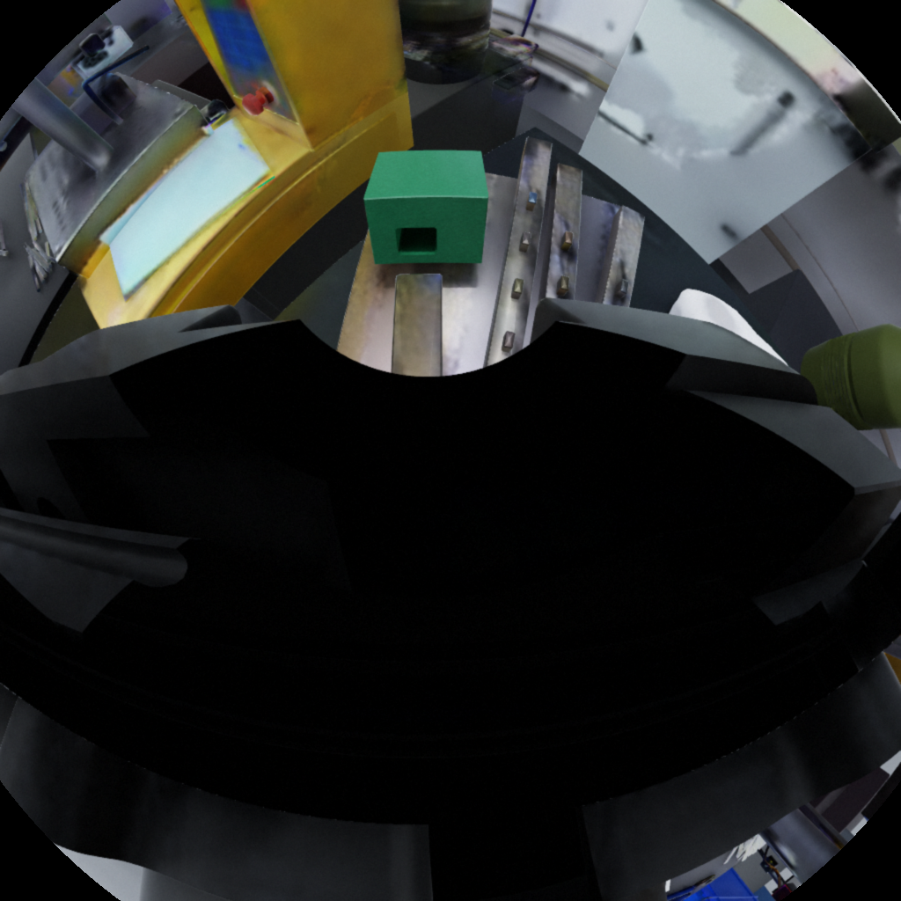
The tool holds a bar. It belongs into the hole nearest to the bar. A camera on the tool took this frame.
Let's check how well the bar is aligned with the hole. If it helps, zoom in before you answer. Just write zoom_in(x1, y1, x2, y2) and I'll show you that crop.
zoom_in(330, 170, 540, 380)
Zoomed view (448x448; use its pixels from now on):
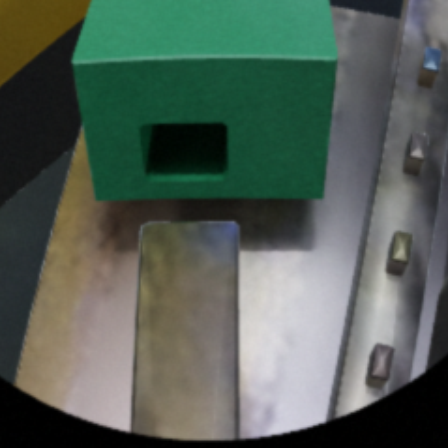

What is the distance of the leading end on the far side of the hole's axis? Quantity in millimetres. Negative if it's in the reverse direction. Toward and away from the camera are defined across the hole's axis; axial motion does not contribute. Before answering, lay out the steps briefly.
Leading end at [191, 242], hole at [184, 152]
Gap along the axis ≈ 34.8 mm
Pushed straight in, it lands at [198, 137]
Its miss has a component of 16.1 px nearer to the camera
Scale that way ≈ 3.48 px/mm
Offset = 16.1 / 3.48 = 4.6 mm
Final answer: -4.6

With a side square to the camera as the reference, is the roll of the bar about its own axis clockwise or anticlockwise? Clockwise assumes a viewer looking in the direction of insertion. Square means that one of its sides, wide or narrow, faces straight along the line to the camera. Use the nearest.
anticlockwise

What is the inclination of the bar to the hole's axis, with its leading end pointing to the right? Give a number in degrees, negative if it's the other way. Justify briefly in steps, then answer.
Leading end at [191, 242]
30 mm back along its center line: [188, 381]
If it were straight, that would be at [183, 363]
The difference has a component of 5.6 px to the right
At about 5.78 px/mm, that's 5.6 / 5.78 = 1.0 mm
Its rear end leans asin(1.0 / 30) = 2° that way, so its leading end points to the left
Final answer: -2

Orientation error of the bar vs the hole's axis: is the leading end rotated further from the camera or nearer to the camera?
nearer

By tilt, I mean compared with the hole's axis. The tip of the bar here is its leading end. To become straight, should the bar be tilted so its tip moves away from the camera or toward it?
It should be tilted so its tip moves away from the camera.
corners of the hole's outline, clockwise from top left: [138, 124], [227, 122], [228, 180], [145, 182]
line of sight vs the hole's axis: 37°
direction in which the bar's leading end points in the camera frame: [-0.01, -0.98, 0.18]
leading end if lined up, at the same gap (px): [175, 258]
